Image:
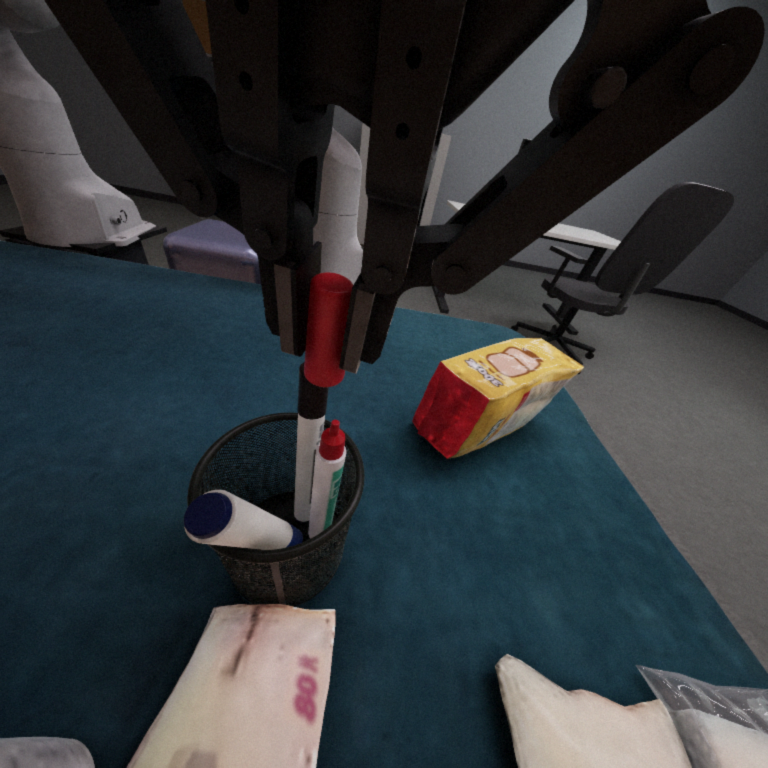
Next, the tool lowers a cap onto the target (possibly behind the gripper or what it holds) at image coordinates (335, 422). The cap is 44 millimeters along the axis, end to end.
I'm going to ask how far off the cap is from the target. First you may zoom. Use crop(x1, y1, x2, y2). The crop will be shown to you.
crop(250, 290, 430, 470)
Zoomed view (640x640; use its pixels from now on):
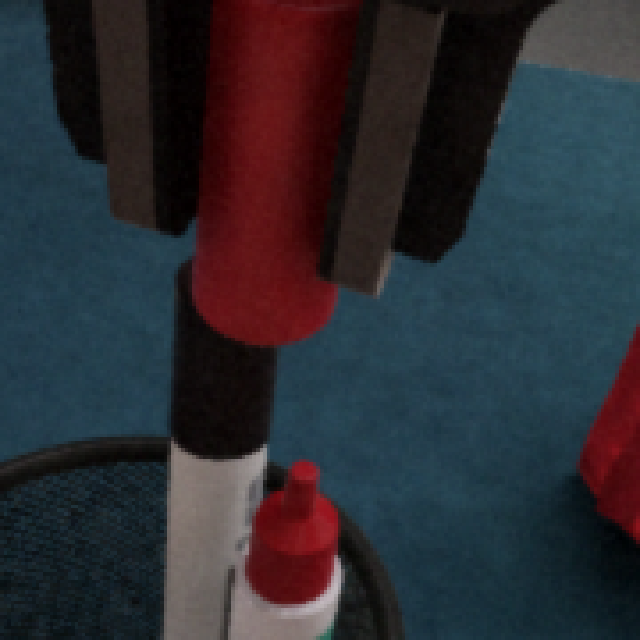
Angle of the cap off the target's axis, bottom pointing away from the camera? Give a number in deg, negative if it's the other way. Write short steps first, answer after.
If it were straight, the cap would be seen about 52° from end-on
It's seen about 43° from end-on
Its upper end leans 52 - 43 = 9° towards the camera, so its bottom points away from the camera
Answer: +9
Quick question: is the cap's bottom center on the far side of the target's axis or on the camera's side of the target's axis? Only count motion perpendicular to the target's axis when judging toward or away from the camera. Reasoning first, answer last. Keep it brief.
Bottom at (265, 292), target at (303, 469)
Gap along the axis ≈ 27.6 mm
Pushed straight on, it lands at (257, 447)
Its miss has a component of 20.5 px away from the camera
Scale that way ≈ 5.28 px/mm
Offset = 20.5 / 5.28 = 3.9 mm
Answer: Far side
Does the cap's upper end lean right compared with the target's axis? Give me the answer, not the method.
Yes
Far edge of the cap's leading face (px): (270, 243)
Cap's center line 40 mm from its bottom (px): (291, 6)
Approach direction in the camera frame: [-0.17, 0.76, 0.63]
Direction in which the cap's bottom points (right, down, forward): [-0.21, 0.65, 0.73]
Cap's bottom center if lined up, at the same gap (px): (318, 316)
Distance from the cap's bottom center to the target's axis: 7.7 mm
